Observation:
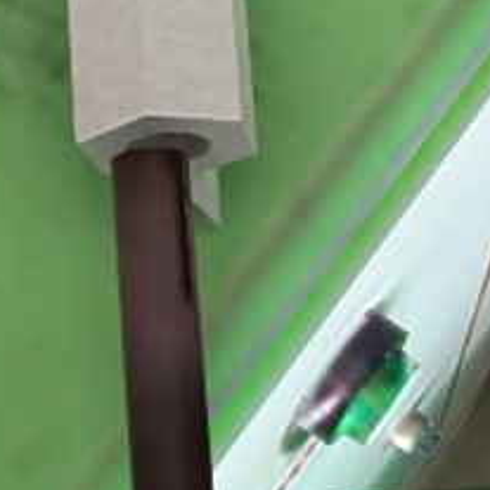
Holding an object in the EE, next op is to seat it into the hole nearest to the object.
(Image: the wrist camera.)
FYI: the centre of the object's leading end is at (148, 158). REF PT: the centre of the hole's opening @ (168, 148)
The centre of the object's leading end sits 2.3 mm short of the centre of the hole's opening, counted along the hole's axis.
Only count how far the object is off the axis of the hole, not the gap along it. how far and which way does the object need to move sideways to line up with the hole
2 mm right
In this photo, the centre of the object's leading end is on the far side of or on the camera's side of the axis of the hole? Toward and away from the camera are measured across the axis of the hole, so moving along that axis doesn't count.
camera's side
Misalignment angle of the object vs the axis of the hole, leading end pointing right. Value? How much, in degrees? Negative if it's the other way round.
0
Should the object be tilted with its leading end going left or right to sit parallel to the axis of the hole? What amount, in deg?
0°
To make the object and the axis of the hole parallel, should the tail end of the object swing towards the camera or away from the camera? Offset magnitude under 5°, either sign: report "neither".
neither
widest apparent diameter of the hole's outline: 86 px
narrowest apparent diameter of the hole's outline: 31 px
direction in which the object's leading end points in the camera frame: [-0.07, -0.98, 0.19]
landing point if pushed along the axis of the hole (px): (147, 136)
